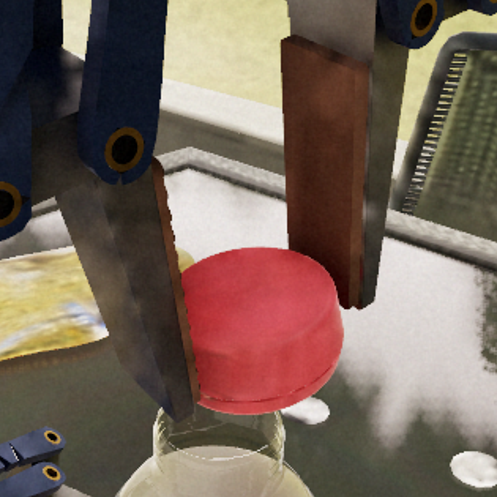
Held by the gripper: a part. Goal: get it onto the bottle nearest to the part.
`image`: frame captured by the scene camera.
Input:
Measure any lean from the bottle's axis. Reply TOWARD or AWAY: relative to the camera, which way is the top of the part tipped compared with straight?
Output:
TOWARD
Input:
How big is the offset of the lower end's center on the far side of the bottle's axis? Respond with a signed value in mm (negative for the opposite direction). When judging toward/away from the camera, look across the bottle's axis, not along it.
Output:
-0.7
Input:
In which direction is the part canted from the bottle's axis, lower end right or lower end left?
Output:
right
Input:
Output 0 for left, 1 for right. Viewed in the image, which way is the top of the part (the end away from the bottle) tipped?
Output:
0
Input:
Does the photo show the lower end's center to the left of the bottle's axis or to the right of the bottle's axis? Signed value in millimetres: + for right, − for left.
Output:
+7.5
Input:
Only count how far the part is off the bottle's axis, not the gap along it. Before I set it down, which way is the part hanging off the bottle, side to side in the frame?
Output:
Right
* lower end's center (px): (255, 358)
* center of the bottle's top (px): (219, 419)
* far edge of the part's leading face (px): (254, 306)
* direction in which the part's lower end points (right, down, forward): [0.12, 0.72, 0.68]
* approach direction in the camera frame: [-0.04, 0.82, 0.56]
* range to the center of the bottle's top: 18.0 cm
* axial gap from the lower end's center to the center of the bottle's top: 18.1 mm
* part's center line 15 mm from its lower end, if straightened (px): (259, 298)
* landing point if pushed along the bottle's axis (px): (251, 423)
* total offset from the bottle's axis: 7.5 mm
